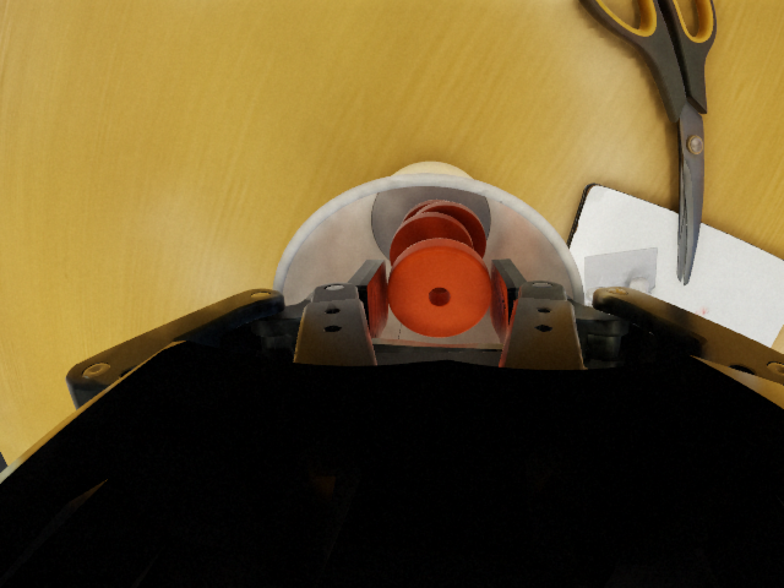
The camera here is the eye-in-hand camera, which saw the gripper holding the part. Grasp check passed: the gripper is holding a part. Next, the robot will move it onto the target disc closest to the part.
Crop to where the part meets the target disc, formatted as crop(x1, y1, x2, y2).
crop(360, 180, 540, 360)
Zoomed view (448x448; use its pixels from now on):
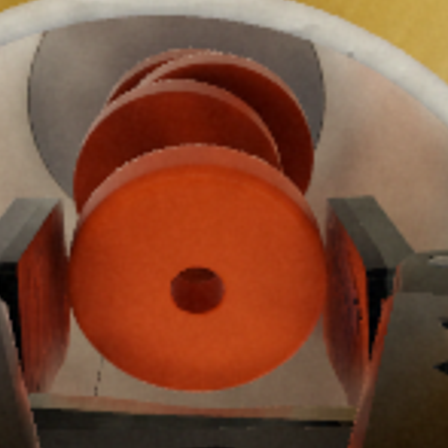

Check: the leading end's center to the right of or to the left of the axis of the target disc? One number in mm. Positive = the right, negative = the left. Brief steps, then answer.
Leading end at x=197, y=256, target disc at x=178, y=196
Gap along the axis ≈ 27.7 mm
Pushed straight on, it lands at x=196, y=185
Its miss has a component of 17.3 px to the right
Scale that way ≈ 5.72 px/mm
Offset = 17.3 / 5.72 = 3.0 mm
Answer: 3.0

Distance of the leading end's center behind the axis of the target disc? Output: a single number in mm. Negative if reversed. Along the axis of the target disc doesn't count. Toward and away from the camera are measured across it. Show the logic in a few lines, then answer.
Leading end at x=197, y=256, target disc at x=178, y=196
Gap along the axis ≈ 27.7 mm
Pushed straight on, it lands at x=196, y=185
Its miss has a component of 10.6 px toward the viewer
Scale that way ≈ 5.29 px/mm
Offset = 10.6 / 5.29 = 2.0 mm
Answer: -2.0

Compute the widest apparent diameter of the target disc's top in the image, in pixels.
209 px

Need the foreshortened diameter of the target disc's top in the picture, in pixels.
192 px

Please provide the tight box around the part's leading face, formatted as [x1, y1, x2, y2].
[72, 140, 321, 358]

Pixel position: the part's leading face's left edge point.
x=72, y=255

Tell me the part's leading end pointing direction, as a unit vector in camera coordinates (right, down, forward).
[0.09, -0.52, 0.85]

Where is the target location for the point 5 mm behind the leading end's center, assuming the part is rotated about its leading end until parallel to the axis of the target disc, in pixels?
x=197, y=271
